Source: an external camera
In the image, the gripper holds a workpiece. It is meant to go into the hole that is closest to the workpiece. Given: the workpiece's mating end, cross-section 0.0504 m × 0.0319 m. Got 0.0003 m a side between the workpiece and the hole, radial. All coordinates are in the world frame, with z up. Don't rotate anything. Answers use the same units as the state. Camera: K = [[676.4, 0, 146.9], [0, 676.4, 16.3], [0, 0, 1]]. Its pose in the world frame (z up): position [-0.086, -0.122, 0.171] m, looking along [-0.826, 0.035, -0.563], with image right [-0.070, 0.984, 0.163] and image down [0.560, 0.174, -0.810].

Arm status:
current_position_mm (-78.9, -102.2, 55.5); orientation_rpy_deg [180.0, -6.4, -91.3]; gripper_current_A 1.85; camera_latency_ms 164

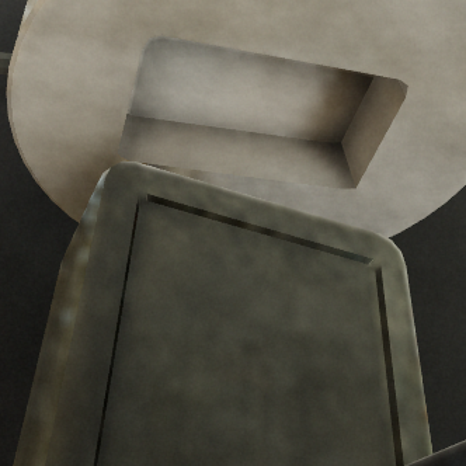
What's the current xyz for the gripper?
(-78.9, -102.2, 55.5)

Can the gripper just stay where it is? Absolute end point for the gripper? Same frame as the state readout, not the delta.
(-78.9, -102.2, 55.5)

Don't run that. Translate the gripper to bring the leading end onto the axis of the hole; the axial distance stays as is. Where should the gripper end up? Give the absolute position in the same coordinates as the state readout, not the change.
(-79.3, -95.1, 61.3)
